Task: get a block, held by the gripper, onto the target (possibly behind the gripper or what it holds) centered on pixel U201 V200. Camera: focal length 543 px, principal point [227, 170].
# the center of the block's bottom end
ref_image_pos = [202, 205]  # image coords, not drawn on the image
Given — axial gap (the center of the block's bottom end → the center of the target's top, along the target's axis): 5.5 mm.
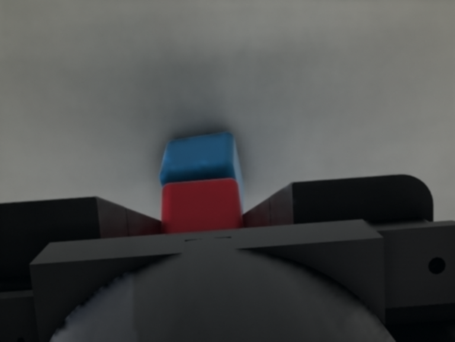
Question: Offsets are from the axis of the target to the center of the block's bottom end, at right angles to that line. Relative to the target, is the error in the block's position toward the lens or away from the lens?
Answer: Toward the lens
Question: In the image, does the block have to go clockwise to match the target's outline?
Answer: No.
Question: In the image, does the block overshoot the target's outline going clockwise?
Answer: Yes.
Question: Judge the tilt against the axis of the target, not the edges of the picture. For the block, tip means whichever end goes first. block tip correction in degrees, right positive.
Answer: 7
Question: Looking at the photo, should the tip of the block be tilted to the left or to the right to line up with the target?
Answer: To the right.
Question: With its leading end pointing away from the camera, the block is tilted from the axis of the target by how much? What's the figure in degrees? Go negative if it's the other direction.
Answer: -10
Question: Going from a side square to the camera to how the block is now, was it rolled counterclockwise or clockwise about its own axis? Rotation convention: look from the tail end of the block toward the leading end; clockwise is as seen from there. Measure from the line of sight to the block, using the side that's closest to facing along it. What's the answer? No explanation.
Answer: counterclockwise
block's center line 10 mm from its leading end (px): [203, 227]
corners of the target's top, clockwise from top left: [158, 176], [230, 165], [242, 223], [174, 232]
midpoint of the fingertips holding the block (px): [210, 233]
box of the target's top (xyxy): [158, 165, 242, 232]
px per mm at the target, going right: 2.8
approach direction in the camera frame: [0.02, -0.52, 0.85]
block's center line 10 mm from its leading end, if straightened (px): [200, 223]
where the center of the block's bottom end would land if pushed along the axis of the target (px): [203, 196]
